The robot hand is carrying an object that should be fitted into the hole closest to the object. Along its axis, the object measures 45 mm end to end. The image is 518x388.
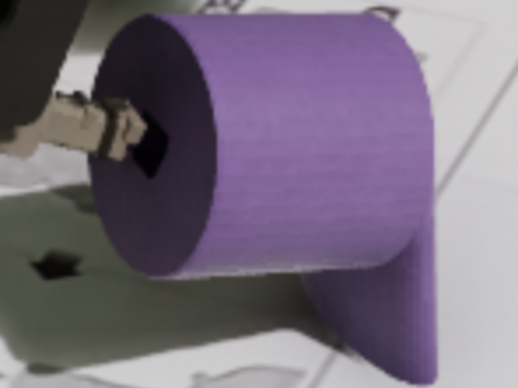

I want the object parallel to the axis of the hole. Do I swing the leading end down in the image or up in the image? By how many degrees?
Up, 13°

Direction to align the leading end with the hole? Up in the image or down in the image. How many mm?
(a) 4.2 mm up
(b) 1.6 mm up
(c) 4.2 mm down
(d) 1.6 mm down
d

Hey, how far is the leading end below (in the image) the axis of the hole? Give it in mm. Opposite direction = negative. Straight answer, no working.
-1.6

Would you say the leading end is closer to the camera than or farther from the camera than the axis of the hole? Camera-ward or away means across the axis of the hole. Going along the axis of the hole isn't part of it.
Farther

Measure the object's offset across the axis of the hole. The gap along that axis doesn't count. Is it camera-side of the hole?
No.
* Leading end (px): [127, 134]
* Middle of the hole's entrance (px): [149, 147]
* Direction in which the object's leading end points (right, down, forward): [0.78, 0.18, 0.60]
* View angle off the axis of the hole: 60°
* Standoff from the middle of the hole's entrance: 2.1 mm
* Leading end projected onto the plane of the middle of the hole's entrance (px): [141, 134]
